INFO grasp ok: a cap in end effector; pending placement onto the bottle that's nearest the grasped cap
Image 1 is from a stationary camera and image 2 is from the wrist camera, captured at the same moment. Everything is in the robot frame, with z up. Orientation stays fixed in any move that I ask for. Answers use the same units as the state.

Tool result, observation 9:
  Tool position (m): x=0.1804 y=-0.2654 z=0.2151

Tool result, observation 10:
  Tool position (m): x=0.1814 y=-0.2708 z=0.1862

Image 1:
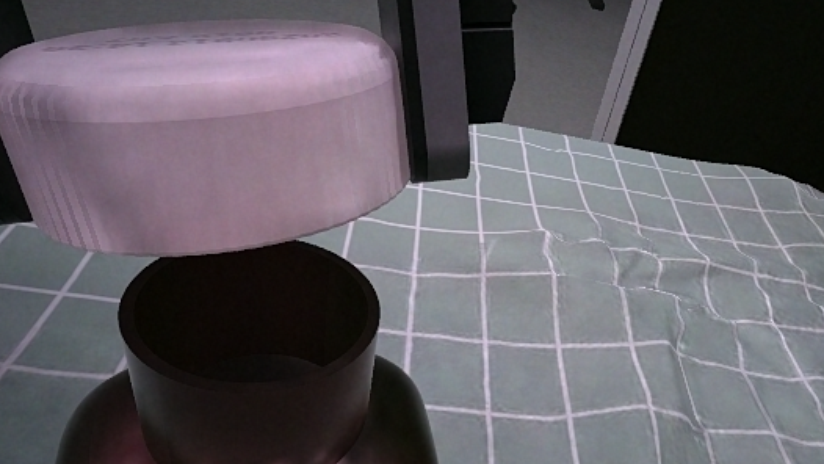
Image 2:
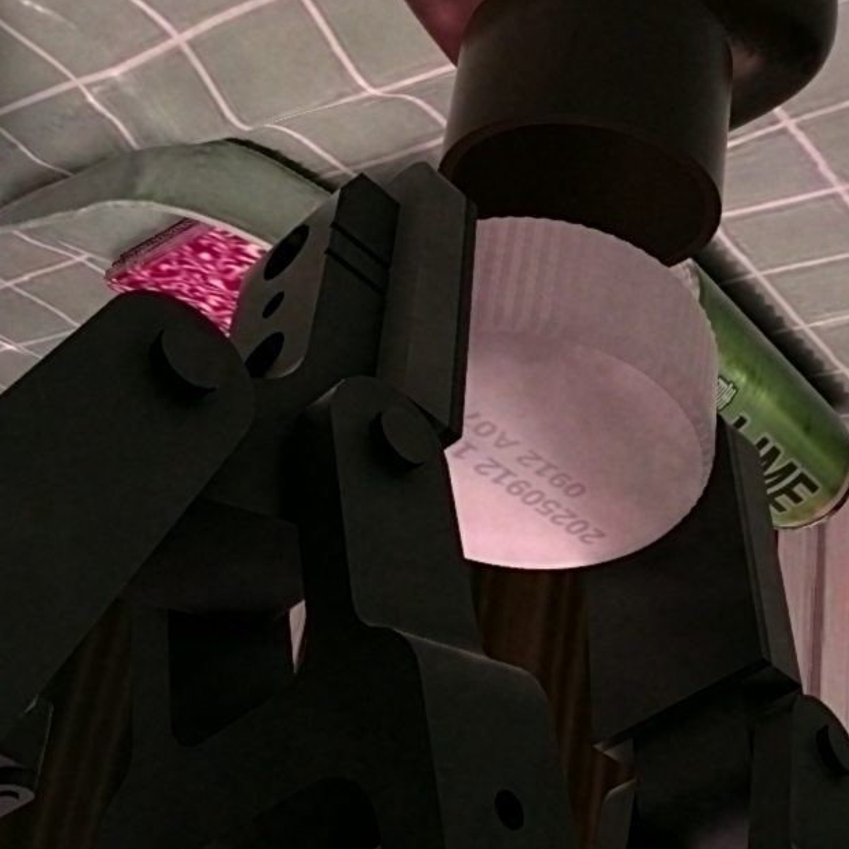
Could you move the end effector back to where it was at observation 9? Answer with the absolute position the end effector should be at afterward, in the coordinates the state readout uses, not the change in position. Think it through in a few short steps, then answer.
Now at x=0.1814 y=-0.2708 z=0.1862
Move by x=-0.0010 y=0.0054 z=0.0289
x: 0.1814 - 0.0010 = 0.1804
y: -0.2708 + 0.0054 = -0.2654
z: 0.1862 + 0.0289 = 0.2151
=> x=0.1804 y=-0.2654 z=0.2151
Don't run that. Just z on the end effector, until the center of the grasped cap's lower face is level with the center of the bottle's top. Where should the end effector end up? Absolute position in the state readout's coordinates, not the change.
x=0.1814 y=-0.2708 z=0.1652
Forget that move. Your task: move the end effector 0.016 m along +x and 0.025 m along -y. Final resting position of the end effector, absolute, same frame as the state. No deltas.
x=0.1974 y=-0.2958 z=0.1862
